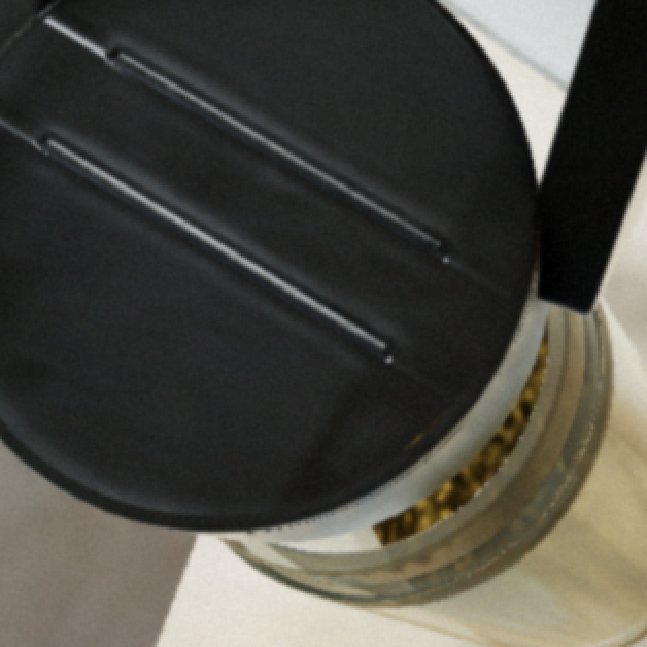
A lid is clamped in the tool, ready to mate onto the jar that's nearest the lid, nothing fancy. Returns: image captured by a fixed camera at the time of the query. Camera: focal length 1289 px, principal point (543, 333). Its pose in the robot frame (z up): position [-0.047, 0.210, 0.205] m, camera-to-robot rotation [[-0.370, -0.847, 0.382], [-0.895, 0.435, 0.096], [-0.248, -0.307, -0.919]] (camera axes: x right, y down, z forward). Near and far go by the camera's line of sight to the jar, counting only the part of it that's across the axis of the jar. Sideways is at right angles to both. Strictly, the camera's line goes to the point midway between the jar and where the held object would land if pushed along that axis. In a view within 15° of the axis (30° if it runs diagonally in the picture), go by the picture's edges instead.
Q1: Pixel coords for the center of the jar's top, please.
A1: (346, 345)
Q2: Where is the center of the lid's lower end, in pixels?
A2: (286, 275)
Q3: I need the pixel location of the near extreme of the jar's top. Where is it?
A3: (516, 480)
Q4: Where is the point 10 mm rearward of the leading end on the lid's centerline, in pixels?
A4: (259, 248)
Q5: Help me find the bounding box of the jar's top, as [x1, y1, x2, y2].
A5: [143, 139, 567, 573]
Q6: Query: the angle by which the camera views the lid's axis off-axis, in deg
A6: 19
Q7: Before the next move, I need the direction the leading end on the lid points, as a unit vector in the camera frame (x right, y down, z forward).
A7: [0.03, 0.18, 0.98]
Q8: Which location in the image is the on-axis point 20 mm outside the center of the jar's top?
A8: (253, 273)
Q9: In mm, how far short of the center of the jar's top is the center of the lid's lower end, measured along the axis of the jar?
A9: 7.6 mm
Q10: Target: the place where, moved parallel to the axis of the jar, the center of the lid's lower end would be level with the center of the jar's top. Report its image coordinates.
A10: (319, 302)
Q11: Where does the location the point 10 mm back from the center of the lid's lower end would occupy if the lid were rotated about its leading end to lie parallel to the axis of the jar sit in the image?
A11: (236, 235)
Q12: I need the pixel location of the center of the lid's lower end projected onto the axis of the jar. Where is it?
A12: (314, 321)
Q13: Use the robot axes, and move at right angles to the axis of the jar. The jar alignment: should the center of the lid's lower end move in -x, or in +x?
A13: -x
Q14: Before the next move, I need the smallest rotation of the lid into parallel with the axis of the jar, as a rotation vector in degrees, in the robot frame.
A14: [-8, 12, 0]
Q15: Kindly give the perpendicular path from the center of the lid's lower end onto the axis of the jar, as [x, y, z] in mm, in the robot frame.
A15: [-5.6, -1.1, 0.0]
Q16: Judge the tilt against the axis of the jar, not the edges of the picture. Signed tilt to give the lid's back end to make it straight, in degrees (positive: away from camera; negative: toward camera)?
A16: +15°
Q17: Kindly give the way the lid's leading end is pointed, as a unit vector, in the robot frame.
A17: [0.21, 0.14, -0.97]
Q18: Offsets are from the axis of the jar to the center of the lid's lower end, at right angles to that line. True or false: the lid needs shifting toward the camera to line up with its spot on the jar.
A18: True
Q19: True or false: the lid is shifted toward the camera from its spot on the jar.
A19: False
